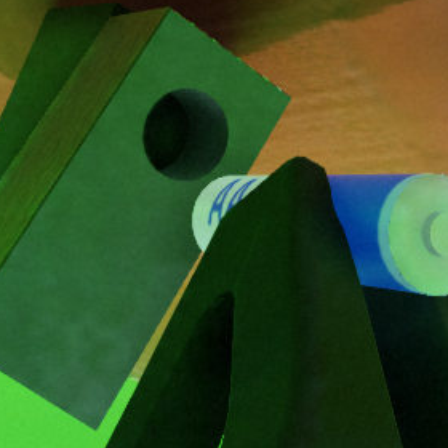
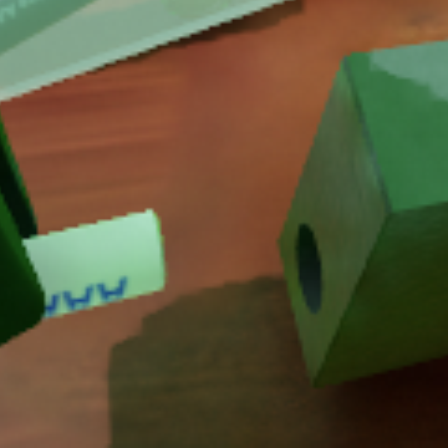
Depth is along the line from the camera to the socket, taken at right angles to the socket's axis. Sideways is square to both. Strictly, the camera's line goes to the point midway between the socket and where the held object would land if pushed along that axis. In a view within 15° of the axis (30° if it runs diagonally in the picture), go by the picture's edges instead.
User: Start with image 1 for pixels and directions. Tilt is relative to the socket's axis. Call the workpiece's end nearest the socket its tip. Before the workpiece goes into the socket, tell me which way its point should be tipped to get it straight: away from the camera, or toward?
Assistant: Away
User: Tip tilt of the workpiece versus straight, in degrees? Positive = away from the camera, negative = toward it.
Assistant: -2°
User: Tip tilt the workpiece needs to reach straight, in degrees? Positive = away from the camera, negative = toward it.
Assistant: +2°
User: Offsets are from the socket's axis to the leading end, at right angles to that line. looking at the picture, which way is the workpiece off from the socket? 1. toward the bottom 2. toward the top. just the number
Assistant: 1
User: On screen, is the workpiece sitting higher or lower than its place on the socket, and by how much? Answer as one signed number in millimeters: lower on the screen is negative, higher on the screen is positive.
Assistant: -9 mm
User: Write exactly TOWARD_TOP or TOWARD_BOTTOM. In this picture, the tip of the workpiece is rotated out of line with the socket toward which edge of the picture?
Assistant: TOWARD_BOTTOM
